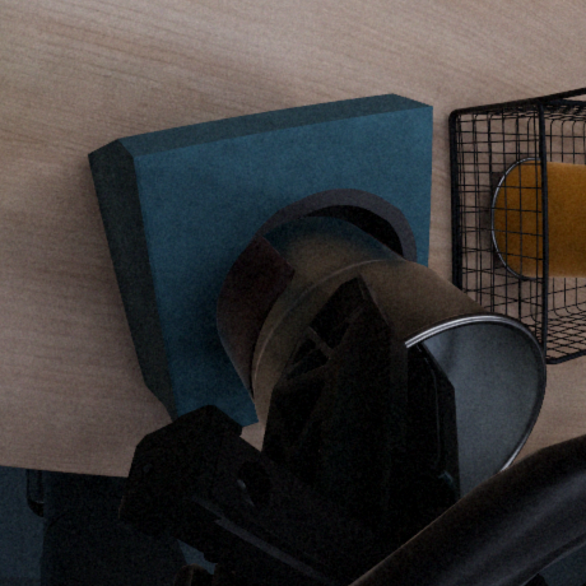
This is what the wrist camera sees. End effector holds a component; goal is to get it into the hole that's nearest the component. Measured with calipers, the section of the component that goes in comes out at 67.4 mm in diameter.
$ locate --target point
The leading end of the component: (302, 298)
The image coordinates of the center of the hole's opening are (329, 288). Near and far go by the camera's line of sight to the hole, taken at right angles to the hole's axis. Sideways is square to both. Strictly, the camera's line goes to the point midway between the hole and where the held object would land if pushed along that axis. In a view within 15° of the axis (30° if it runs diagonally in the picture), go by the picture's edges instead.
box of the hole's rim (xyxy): [245, 205, 404, 366]
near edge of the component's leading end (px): (244, 245)
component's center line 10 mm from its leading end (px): (314, 311)
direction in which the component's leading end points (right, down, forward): [-0.39, -0.43, 0.82]
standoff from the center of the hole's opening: 1.89 cm
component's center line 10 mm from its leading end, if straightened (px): (315, 311)
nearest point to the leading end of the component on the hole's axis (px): (352, 309)
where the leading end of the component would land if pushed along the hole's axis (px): (280, 277)

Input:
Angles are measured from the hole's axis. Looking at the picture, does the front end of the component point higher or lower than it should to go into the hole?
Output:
higher

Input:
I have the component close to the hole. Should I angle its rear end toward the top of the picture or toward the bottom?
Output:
Top

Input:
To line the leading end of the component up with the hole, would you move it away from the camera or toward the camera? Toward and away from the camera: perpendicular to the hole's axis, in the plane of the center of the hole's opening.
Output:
away
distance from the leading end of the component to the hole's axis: 2.32 cm
